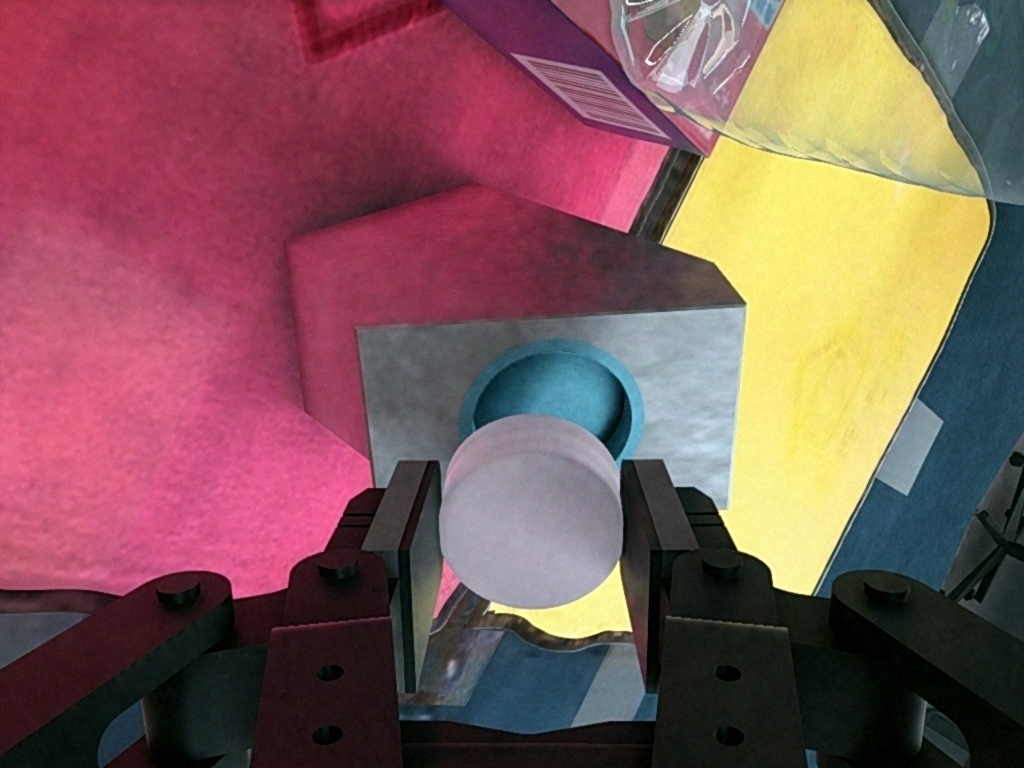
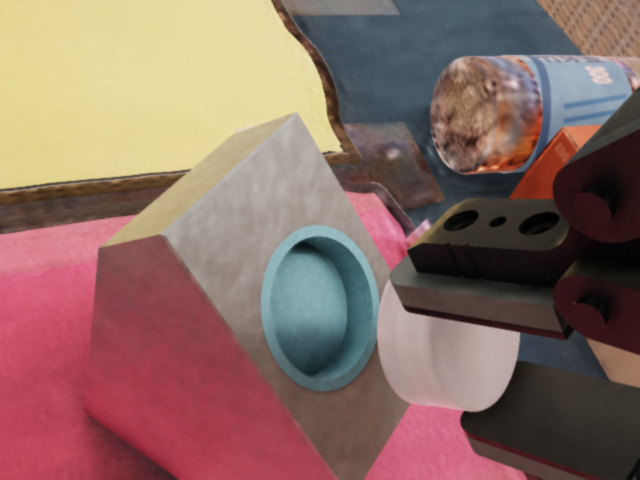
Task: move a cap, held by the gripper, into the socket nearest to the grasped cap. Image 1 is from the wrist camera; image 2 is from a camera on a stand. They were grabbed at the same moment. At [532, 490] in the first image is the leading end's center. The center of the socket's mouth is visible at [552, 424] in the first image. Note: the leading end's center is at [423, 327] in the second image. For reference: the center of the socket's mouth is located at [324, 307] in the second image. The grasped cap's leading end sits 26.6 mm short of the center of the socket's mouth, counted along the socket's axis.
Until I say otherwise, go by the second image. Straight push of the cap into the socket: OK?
Not yet. Tilt the cap's tail end 5° up in the image and 4° toward the camera, pivoting on its leading end. Shift the cap 5.8 mm up in the image and 3.1 mm toward the camera. Then guide it straight in.
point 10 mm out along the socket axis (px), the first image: [557, 448]
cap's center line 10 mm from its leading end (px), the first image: [531, 522]
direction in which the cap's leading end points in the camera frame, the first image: [0.05, -0.45, 0.89]
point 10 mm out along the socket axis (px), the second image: [355, 304]
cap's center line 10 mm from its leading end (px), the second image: [463, 329]
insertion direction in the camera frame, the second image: [-0.69, 0.12, 0.71]
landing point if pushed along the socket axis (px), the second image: [335, 330]
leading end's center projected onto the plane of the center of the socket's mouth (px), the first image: [522, 421]
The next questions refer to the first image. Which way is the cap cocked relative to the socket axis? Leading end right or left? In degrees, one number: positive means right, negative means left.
6
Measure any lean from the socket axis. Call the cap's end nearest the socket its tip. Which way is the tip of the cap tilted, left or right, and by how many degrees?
Right, 6 degrees
